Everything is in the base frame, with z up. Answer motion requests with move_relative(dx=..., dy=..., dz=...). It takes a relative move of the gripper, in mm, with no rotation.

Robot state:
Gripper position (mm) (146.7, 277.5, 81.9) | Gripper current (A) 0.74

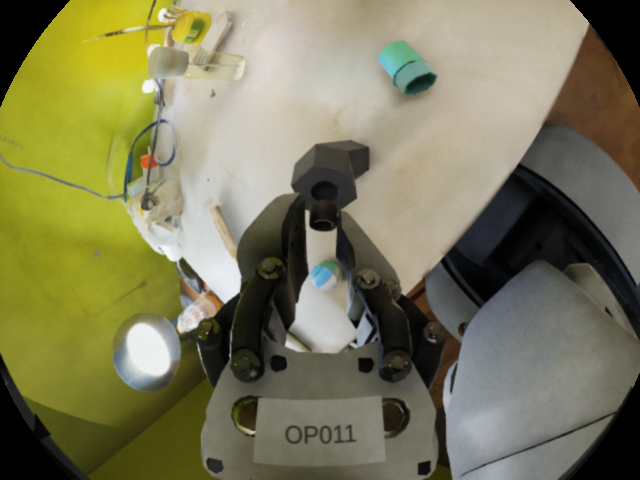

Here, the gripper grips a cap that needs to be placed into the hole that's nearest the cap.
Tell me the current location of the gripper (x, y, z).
(146.7, 277.5, 81.9)
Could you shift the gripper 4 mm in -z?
move_relative(dx=0.0, dy=0.0, dz=-4.0)
